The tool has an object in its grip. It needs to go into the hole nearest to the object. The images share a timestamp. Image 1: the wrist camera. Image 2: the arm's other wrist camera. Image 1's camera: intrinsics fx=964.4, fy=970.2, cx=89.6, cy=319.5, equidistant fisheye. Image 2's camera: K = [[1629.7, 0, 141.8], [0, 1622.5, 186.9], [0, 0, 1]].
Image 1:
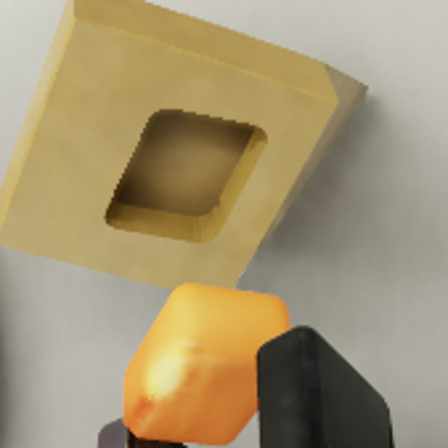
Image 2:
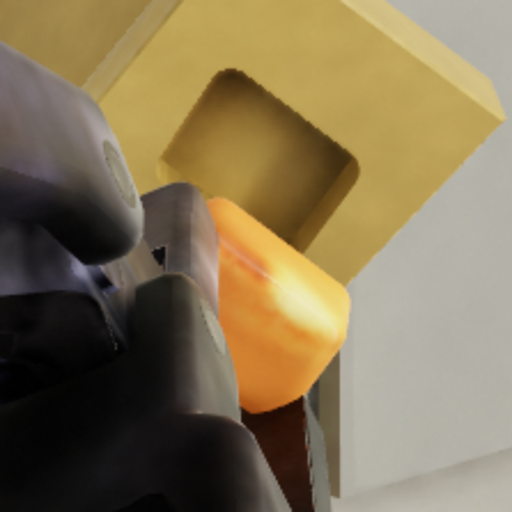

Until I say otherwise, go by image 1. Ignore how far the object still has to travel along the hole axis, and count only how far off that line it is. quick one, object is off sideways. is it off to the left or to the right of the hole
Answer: to the left

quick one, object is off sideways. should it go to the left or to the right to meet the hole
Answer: to the right

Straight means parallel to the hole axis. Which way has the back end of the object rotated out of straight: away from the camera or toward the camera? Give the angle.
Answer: Away from the camera, 5°

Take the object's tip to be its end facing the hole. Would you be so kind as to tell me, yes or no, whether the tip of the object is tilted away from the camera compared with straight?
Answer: No

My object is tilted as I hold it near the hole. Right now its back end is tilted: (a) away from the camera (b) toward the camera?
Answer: a

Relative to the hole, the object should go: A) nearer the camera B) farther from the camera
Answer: A

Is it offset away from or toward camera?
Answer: Away

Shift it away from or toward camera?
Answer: Toward
